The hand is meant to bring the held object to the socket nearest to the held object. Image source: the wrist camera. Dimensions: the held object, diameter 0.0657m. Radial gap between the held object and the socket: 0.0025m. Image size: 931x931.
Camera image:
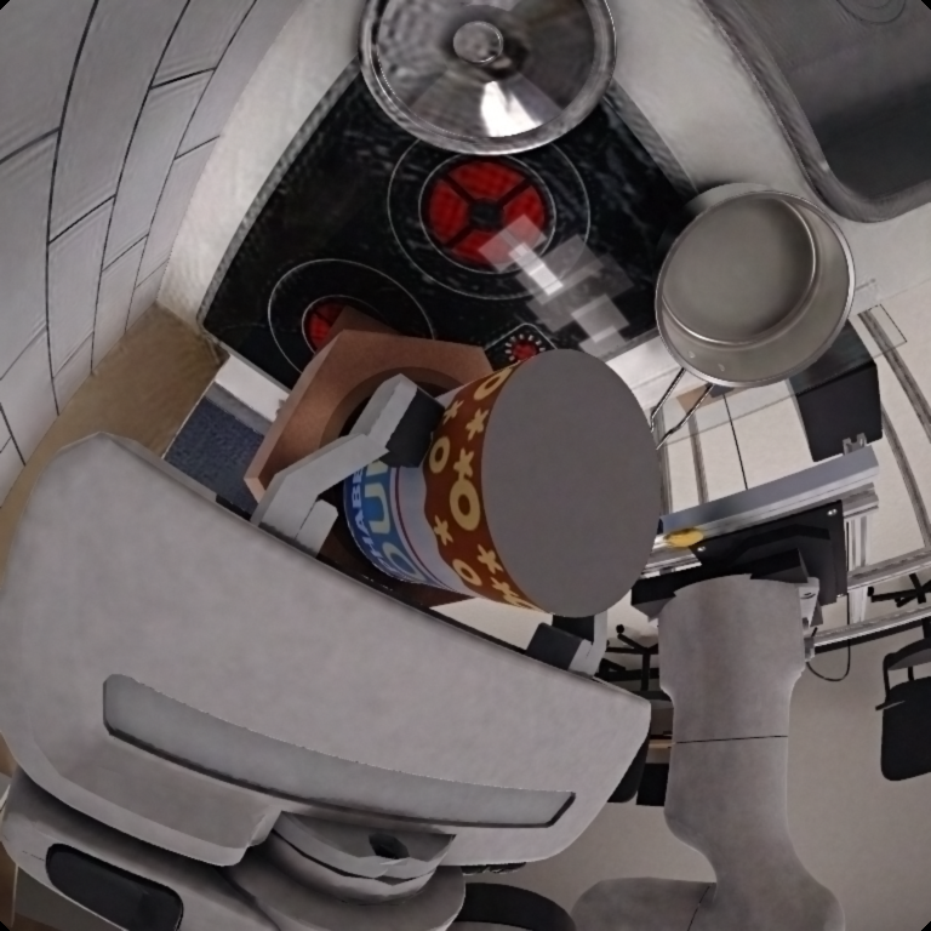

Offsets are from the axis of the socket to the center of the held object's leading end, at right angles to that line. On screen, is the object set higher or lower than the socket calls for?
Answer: lower
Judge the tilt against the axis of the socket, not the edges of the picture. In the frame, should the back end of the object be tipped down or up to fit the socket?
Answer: down
